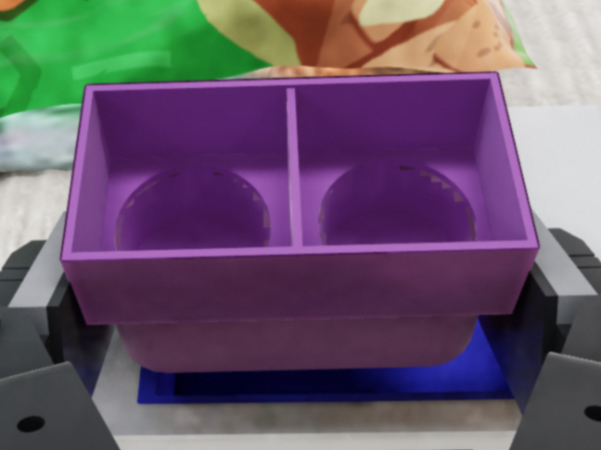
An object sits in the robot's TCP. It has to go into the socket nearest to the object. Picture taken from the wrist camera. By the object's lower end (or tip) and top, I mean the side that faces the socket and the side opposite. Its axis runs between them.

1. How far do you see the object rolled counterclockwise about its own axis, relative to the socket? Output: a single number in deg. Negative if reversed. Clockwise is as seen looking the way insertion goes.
1
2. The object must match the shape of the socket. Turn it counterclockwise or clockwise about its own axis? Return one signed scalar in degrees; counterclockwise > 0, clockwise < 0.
-1
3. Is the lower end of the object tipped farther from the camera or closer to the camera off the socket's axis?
Farther
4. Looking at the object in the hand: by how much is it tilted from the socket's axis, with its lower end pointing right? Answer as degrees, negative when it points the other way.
-1
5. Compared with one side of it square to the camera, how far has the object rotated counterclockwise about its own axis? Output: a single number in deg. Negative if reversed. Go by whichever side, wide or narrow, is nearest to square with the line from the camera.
2
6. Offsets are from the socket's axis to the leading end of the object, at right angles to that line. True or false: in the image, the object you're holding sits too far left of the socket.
True
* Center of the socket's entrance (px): (343, 308)
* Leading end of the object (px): (294, 293)
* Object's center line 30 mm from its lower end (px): (294, 196)
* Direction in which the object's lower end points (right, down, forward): [0.04, 0.63, 0.77]
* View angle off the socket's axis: 33°
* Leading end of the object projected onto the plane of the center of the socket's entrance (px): (295, 307)
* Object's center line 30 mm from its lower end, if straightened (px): (291, 180)
